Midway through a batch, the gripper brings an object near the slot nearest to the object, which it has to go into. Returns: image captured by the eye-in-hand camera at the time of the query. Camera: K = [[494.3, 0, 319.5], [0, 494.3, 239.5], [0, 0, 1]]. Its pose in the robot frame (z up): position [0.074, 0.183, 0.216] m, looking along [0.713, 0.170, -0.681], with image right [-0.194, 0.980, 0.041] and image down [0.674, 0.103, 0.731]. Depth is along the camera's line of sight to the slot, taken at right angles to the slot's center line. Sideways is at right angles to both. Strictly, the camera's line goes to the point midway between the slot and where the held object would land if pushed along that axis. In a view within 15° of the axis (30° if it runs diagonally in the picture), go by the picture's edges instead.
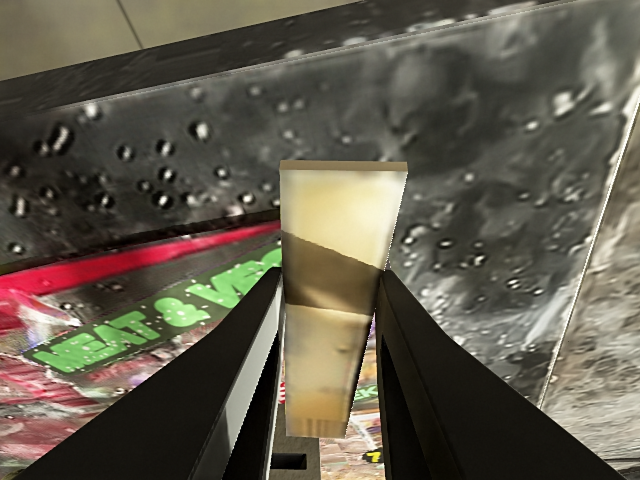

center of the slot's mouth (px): (276, 460)
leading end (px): (315, 434)
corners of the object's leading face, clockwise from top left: (286, 428), (344, 431), (344, 440), (285, 437)
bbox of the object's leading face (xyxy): [285, 428, 344, 440]
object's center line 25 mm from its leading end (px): (317, 407)
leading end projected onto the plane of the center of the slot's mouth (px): (300, 466)
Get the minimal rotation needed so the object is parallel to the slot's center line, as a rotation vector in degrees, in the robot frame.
[0, -2, -9]
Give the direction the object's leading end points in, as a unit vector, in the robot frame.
[0.99, 0.16, -0.03]
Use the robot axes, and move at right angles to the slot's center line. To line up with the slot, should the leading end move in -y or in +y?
-y
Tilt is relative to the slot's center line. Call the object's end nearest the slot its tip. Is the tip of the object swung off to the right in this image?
Yes.
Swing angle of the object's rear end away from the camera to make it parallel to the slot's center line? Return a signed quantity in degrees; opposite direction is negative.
+5
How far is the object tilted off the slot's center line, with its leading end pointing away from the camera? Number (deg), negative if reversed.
+5
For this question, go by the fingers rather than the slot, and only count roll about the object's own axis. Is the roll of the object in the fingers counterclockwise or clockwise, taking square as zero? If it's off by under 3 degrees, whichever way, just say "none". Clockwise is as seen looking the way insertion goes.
none
